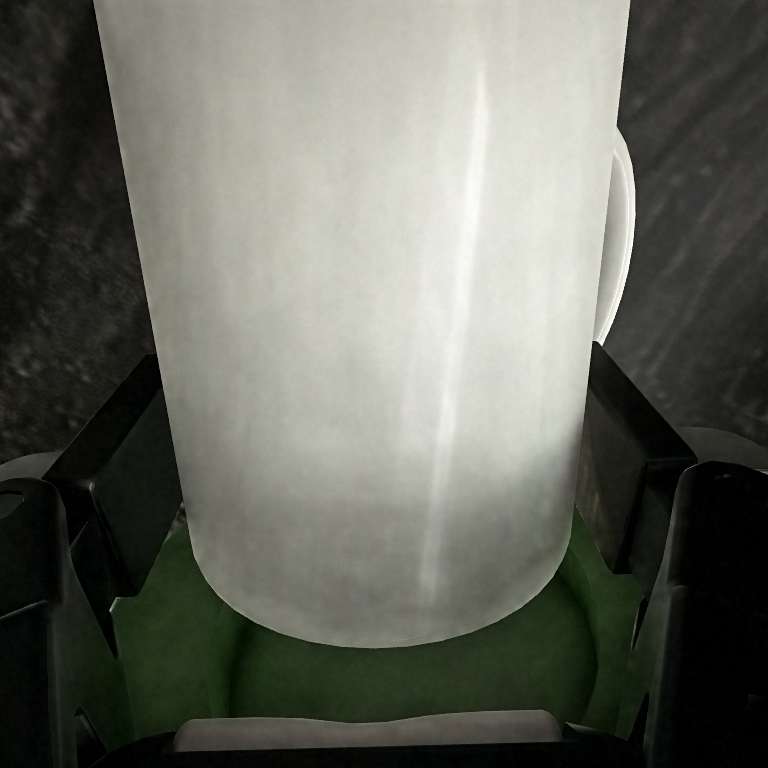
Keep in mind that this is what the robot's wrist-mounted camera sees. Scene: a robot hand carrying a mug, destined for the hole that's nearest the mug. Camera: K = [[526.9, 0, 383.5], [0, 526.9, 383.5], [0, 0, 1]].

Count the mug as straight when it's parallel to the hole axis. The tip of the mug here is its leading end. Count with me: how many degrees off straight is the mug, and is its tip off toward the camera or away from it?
9 degrees, toward the camera.
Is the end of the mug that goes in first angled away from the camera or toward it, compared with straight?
toward
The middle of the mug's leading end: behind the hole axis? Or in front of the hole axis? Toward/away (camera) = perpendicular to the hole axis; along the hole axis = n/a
Behind
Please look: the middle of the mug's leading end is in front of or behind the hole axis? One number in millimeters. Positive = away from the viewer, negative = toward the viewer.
+11.7
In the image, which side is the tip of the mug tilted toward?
Left
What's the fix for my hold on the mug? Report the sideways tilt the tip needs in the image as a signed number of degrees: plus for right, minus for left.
11°
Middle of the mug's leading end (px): (381, 513)
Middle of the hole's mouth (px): (395, 604)
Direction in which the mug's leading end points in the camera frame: [0.03, 0.94, 0.34]
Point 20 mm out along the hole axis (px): (375, 528)
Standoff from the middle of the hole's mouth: 11.7 mm
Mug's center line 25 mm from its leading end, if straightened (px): (354, 408)
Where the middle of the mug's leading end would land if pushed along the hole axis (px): (391, 554)
